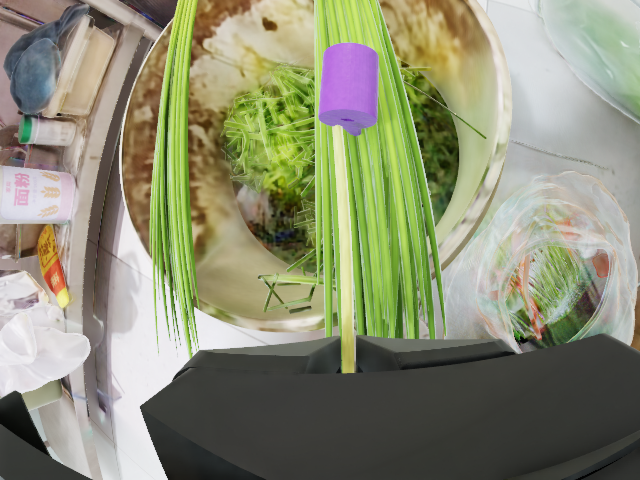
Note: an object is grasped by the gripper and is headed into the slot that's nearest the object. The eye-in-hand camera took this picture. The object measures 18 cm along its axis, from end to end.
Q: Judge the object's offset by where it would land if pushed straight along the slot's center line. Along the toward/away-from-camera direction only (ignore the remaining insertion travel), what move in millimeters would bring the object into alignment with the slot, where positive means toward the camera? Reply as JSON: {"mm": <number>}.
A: {"mm": -8}

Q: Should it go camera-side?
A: No.

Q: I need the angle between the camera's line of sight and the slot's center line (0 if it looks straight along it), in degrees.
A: 70°

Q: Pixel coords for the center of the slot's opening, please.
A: (347, 120)

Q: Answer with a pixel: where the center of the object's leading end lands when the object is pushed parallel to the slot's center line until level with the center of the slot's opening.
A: (337, 112)

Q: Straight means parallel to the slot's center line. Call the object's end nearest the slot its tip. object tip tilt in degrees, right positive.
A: -6

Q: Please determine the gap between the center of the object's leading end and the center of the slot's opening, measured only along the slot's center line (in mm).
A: 5 mm

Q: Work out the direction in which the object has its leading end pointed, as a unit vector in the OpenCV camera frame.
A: [-0.03, -1.00, 0.04]

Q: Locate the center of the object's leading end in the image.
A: (337, 124)

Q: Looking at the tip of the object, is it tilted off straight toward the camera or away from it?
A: Away

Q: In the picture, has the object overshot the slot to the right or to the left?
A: It has overshot to the left.

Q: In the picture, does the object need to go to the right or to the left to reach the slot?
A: It needs to go to the right.

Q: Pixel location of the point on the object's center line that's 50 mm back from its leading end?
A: (342, 253)
